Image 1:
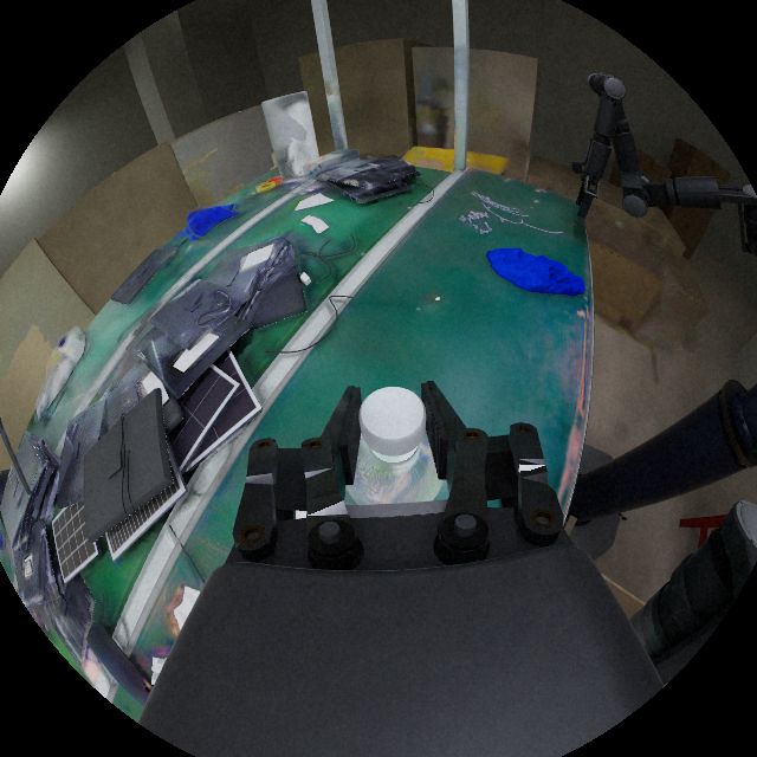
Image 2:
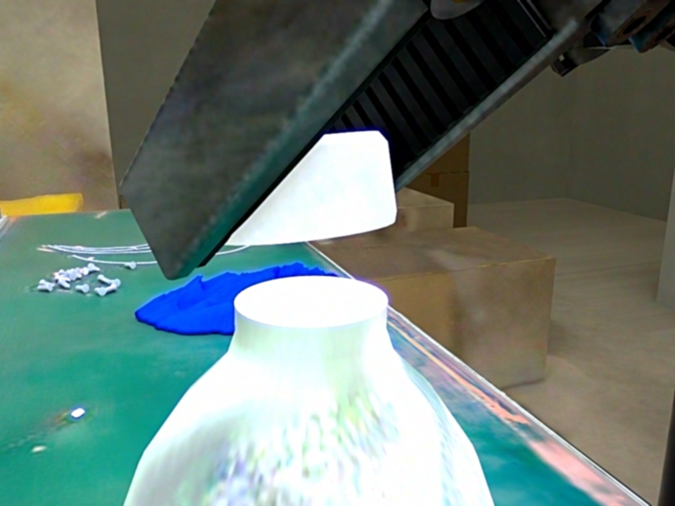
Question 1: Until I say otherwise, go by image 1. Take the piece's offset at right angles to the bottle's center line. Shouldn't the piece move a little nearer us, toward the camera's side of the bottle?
Yes
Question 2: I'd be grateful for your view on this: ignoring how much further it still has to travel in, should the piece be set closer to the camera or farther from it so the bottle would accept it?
closer
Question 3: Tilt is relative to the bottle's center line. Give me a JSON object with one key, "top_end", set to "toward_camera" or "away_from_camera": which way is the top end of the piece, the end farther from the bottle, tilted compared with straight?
{"top_end": "away_from_camera"}
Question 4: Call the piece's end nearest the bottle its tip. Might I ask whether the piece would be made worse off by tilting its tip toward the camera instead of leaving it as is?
Yes
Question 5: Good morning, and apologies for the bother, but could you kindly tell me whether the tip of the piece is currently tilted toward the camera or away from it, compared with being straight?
Toward
